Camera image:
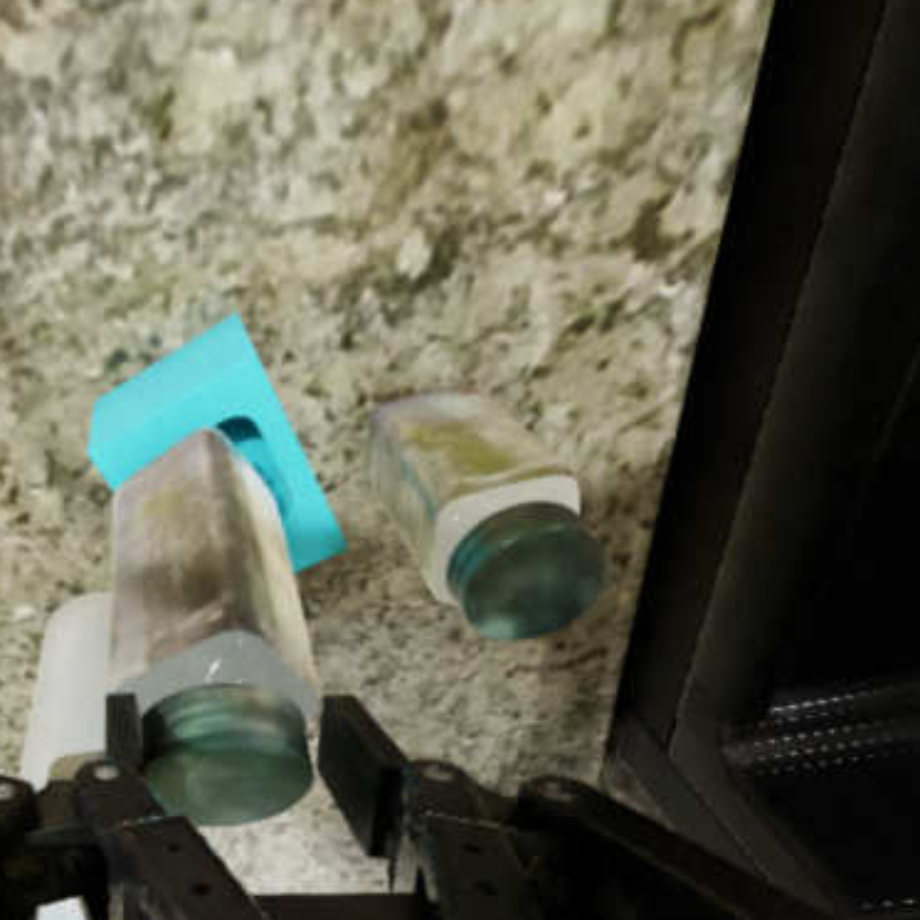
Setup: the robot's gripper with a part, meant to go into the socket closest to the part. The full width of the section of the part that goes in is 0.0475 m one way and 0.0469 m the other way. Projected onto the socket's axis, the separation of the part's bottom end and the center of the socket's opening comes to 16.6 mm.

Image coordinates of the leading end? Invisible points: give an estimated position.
[194, 496]
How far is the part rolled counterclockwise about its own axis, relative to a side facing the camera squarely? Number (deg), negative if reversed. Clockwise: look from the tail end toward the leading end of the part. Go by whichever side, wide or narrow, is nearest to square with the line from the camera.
28
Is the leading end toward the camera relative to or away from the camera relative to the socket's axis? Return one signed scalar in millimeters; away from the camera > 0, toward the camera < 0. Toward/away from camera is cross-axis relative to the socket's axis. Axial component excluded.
-9
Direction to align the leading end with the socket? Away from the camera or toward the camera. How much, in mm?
away, 9 mm
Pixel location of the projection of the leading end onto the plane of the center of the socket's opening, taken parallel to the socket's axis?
[191, 476]
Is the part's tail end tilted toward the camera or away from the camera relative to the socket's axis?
away
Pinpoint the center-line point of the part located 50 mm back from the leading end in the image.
[208, 594]
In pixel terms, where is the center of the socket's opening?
[217, 492]
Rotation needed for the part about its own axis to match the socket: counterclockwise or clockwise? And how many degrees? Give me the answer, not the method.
clockwise, 7°
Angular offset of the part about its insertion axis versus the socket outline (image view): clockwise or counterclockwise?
counterclockwise
